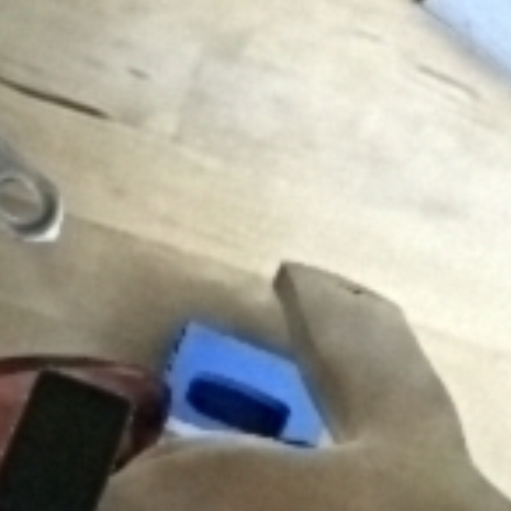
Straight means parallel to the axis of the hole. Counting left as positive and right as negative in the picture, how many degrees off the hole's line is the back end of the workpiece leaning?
5°
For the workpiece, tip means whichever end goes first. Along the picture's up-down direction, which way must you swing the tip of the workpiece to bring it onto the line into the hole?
Downward
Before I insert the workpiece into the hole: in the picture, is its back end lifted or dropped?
Dropped
